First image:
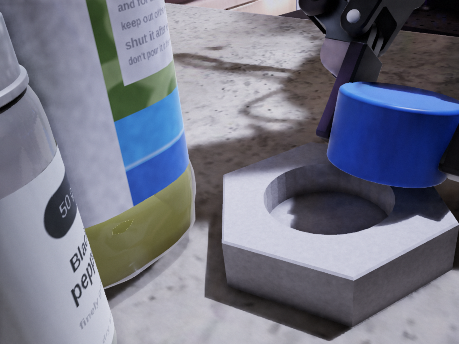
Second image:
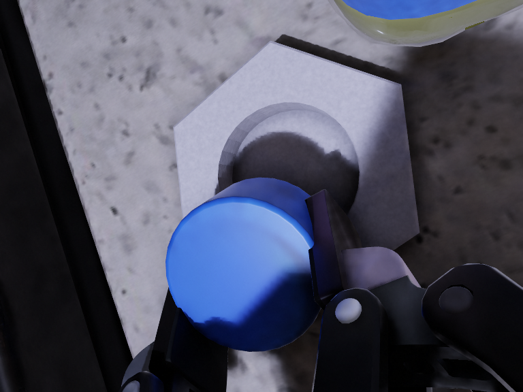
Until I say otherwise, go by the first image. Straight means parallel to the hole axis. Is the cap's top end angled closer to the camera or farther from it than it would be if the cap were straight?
It's angled farther from the camera.

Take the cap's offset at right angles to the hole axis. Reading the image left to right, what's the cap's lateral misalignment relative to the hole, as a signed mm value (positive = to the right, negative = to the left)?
+20 mm

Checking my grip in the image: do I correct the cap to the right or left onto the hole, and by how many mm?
Left, 20 mm

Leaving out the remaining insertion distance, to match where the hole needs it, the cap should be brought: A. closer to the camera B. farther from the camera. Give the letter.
A

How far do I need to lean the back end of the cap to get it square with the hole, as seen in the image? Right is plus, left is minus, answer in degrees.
-9°

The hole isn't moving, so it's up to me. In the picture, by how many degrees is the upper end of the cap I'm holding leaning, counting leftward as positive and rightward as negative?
-9°
